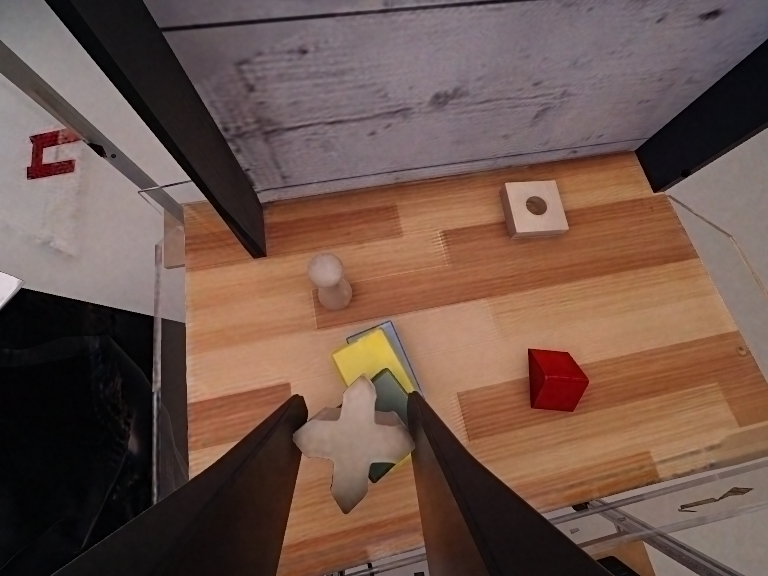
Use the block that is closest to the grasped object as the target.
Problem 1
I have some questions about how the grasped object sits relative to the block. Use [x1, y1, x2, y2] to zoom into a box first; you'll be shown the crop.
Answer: [230, 270, 510, 550]
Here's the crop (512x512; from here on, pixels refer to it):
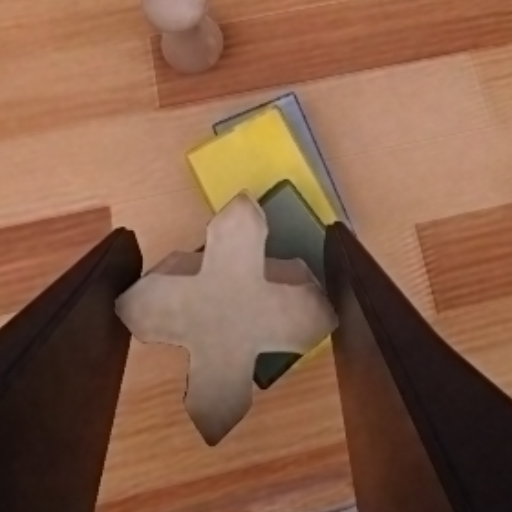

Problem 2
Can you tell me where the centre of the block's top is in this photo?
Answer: (275, 280)

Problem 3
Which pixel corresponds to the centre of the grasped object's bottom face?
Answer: (234, 280)

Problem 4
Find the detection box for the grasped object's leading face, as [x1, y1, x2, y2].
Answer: [142, 185, 325, 383]

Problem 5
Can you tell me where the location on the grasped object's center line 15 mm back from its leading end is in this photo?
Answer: (230, 297)

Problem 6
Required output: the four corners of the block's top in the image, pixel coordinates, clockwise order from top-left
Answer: (174, 269), (287, 175), (376, 290), (262, 395)

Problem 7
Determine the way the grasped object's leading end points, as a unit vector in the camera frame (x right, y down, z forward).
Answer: [-0.04, 0.25, 0.97]

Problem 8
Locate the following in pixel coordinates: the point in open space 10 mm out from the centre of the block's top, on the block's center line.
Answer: (277, 288)

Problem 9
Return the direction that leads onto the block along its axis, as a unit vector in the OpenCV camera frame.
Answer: [-0.05, 0.28, 0.96]

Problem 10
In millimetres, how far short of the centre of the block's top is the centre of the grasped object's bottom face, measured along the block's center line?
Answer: Hard to tell from nearly end-on: roughly 4 to 17 mm. A side view would settle it.

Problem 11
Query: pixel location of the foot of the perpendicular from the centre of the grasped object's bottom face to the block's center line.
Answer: (277, 286)

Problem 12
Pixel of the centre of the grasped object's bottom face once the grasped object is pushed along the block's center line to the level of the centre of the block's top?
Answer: (235, 274)

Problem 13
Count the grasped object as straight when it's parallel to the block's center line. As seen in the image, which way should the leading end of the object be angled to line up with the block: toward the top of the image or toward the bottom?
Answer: bottom

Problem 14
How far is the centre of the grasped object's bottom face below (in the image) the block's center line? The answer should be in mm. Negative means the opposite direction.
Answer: -1

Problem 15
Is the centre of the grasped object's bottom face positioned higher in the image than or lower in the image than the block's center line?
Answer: higher

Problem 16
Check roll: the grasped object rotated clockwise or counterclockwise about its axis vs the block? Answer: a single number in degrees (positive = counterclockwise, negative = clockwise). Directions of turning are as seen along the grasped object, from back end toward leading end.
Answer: +1.8

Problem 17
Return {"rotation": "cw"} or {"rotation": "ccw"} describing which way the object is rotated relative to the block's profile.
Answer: {"rotation": "ccw"}
